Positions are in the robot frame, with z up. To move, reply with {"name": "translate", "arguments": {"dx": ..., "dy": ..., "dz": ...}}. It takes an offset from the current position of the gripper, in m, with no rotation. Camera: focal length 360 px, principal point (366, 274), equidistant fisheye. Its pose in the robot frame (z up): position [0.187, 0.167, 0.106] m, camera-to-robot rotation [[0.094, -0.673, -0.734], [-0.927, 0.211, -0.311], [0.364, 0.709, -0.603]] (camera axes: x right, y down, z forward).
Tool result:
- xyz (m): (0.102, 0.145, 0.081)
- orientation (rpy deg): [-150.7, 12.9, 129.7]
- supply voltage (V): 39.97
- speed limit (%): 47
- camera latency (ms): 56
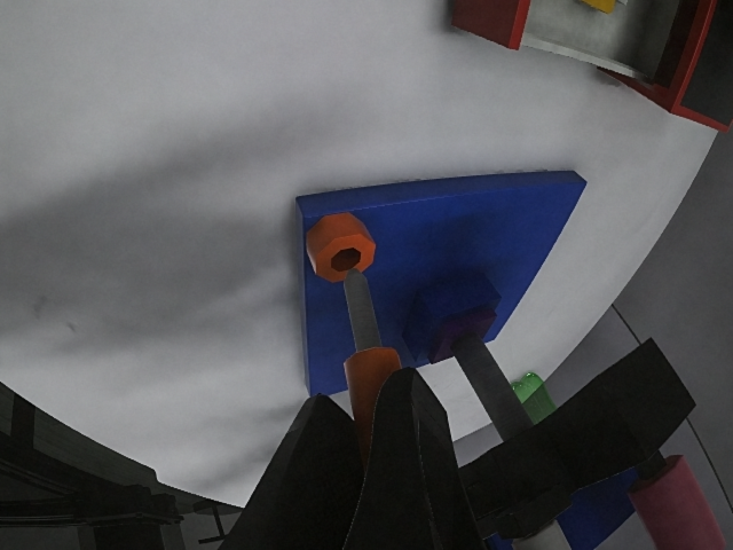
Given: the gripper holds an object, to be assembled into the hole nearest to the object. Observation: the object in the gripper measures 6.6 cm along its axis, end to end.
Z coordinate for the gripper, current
0.081
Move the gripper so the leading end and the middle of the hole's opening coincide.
{"name": "translate", "arguments": {"dx": -0.003, "dy": -0.001, "dz": -0.007}}
